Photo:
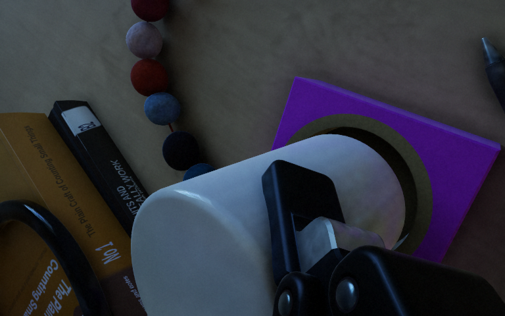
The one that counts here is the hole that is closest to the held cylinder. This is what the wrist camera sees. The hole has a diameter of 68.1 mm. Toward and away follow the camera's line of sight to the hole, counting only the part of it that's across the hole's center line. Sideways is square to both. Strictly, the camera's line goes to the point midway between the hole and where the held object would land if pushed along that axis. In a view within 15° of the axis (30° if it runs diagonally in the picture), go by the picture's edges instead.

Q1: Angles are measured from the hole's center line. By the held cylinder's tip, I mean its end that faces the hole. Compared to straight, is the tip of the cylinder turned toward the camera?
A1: Yes
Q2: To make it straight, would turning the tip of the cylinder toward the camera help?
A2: No
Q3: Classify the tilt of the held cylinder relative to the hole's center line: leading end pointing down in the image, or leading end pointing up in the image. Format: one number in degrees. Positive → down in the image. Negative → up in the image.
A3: -3
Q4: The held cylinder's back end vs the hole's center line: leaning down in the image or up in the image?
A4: Down
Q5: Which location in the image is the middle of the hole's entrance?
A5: (343, 195)
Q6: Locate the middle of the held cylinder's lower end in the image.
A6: (337, 198)
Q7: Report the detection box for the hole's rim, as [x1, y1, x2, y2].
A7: [283, 126, 417, 261]
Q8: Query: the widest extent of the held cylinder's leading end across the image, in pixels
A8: 136 px
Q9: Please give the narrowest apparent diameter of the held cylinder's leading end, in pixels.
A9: 112 px
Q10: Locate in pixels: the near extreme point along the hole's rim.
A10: (405, 160)
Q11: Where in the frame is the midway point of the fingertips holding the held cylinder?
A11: (244, 222)
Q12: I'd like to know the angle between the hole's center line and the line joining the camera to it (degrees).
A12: 23°
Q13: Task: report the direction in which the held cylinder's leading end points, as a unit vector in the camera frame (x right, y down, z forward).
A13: [0.62, -0.23, 0.75]
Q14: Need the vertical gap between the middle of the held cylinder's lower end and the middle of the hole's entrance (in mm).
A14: 8.3 mm
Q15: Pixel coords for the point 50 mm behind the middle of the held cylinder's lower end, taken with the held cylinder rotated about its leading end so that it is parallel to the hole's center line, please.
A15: (289, 225)
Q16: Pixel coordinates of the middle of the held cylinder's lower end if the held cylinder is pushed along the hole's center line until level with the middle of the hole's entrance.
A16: (343, 195)
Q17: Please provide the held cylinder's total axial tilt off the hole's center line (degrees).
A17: 9°
